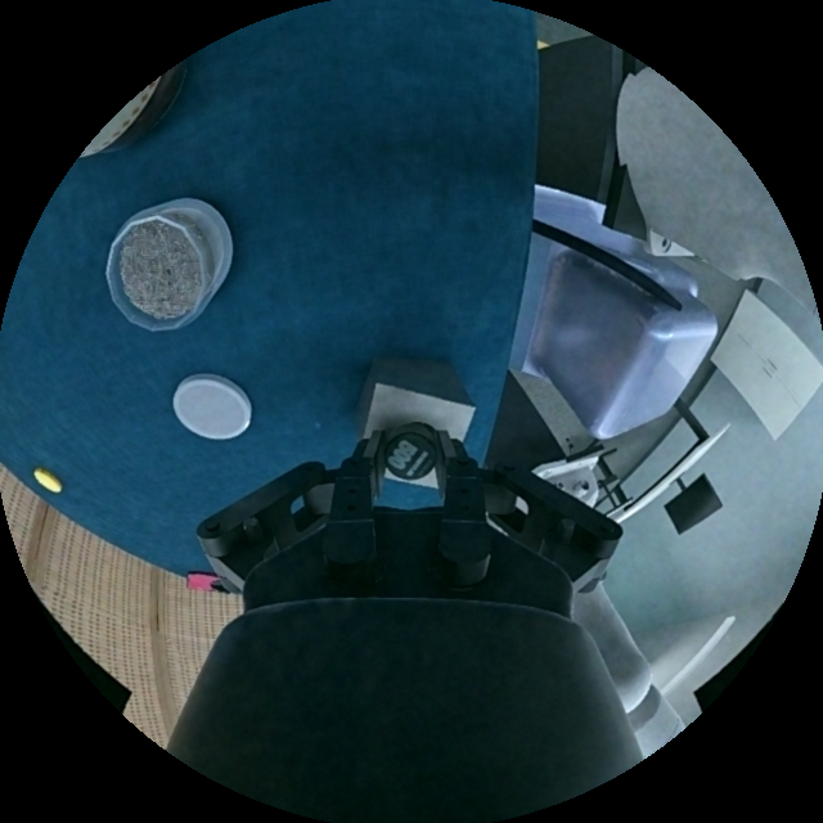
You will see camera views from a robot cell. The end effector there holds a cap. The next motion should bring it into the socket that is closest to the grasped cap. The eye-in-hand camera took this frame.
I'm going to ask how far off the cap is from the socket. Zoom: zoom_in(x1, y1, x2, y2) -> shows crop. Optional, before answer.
zoom_in(340, 370, 470, 500)
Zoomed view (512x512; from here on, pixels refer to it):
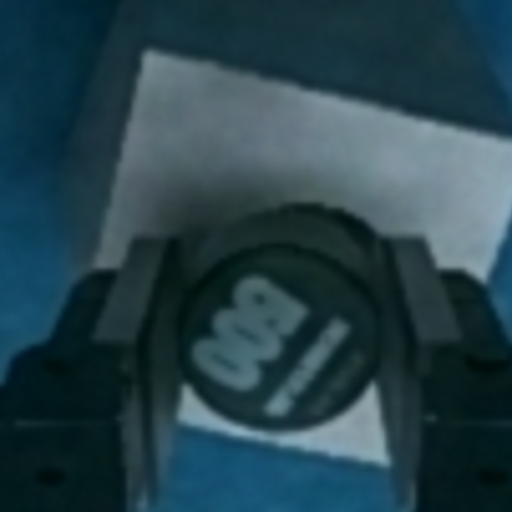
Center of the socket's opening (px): x=302, y=293
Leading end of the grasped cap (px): x=280, y=300
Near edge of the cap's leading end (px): x=273, y=209
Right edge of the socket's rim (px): x=400, y=285
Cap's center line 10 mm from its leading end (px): x=279, y=329
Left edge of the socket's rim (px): x=204, y=299
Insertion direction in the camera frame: [-0.03, -0.38, 0.92]
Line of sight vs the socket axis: 29°
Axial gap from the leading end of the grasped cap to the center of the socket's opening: 3 mm
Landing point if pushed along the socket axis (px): x=279, y=291
